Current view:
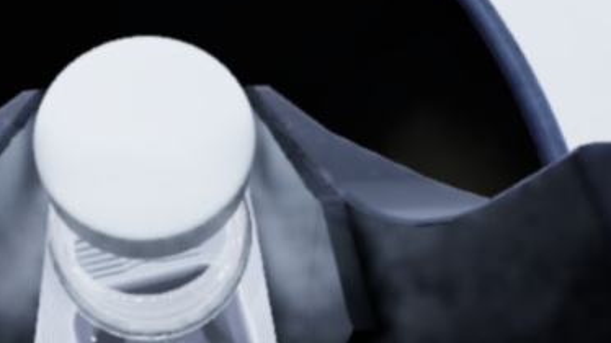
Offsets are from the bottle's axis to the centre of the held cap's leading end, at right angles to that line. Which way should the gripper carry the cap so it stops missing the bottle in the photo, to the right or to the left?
It should carry it to the left.
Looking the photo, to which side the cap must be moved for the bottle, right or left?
Left
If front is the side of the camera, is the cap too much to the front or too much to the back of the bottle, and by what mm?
Too much to the back, 10.0 mm.
